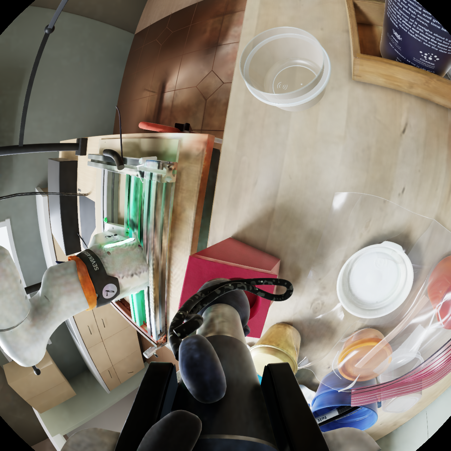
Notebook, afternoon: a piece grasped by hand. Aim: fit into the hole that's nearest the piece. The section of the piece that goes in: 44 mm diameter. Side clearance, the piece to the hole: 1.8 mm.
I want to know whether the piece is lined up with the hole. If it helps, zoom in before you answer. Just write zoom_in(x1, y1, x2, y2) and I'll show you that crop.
zoom_in(130, 171, 410, 451)
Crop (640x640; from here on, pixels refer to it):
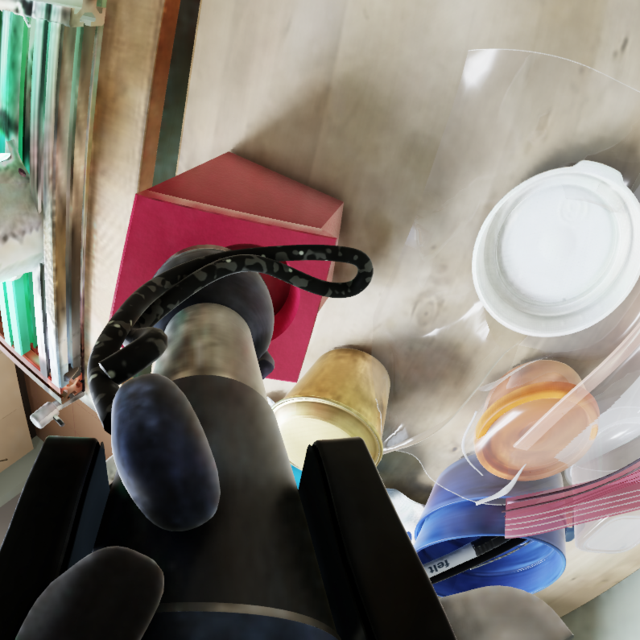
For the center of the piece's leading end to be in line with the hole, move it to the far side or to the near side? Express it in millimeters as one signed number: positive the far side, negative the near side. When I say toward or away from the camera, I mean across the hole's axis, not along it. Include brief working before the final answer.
Leading end at (207, 298), hole at (245, 297)
Gap along the axis ≈ 25.1 mm
Pushed straight in, it lands at (208, 282)
Its miss has a component of 18.7 px to the near side
Scale that way ≈ 2.21 px/mm
Offset = 18.7 / 2.21 = 8.5 mm
Answer: 8.5
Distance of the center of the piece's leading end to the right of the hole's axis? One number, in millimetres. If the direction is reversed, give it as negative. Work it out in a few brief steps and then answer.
Leading end at (207, 298), hole at (245, 297)
Gap along the axis ≈ 25.1 mm
Pushed straight in, it lands at (208, 282)
Its miss has a component of 34.9 px left
Scale that way ≈ 2.35 px/mm
Offset = 34.9 / 2.35 = 14.9 mm
Answer: -14.9
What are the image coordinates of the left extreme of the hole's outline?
(189, 302)
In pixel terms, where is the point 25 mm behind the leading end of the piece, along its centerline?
(208, 319)
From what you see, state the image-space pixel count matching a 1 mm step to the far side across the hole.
2.2
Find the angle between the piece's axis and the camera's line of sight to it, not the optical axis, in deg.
16
